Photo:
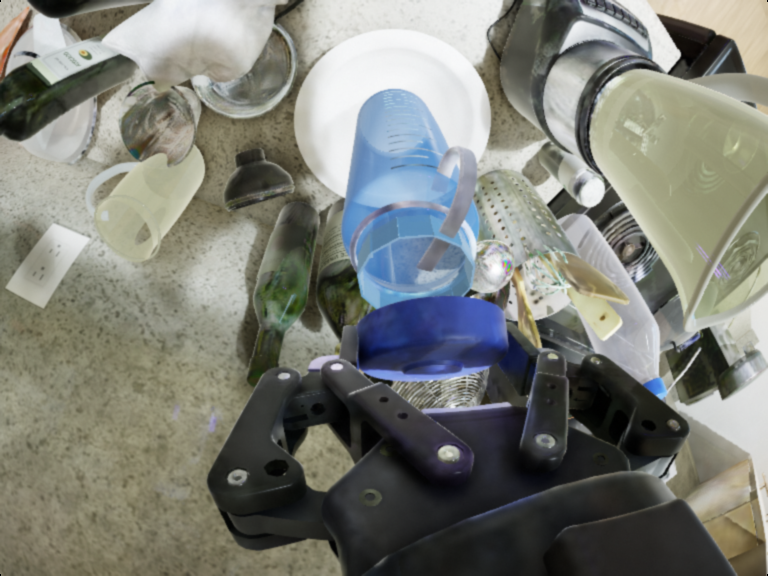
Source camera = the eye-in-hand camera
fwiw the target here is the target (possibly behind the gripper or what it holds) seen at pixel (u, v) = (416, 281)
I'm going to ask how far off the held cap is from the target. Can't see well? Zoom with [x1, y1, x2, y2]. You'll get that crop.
[290, 160, 510, 380]
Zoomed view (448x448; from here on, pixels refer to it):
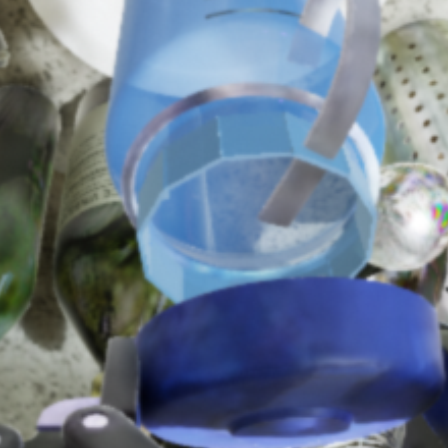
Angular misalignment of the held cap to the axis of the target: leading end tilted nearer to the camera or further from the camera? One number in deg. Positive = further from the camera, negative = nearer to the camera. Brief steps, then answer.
If it were straight, the held cap would be seen about 55° from end-on
It's seen about 69° from end-on
Its tail end leans 69 - 55 = 14° further from the camera, so its leading end points nearer to the camera
=> -14
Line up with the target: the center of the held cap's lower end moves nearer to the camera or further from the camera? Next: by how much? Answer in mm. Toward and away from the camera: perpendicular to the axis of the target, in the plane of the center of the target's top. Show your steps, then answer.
Leading end at (287, 339), target at (258, 247)
Gap along the axis ≈ 32.5 mm
Pushed straight on, it lands at (272, 242)
Its miss has a component of 2.5 px nearer to the camera
Scale that way ≈ 2.51 px/mm
Offset = 2.5 / 2.51 = 1.0 mm
=> further, 1.0 mm
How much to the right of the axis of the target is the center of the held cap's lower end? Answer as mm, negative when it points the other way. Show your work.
Leading end at (287, 339), target at (258, 247)
Gap along the axis ≈ 32.5 mm
Pushed straight on, it lands at (272, 242)
Its miss has a component of 14.9 px to the right
Scale that way ≈ 3.66 px/mm
Offset = 14.9 / 3.66 = 4.1 mm
=> 4.1
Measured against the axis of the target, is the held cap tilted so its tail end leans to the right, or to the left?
left
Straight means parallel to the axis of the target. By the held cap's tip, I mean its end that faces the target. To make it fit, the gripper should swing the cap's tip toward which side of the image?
Left
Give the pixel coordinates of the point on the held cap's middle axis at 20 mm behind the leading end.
(294, 419)
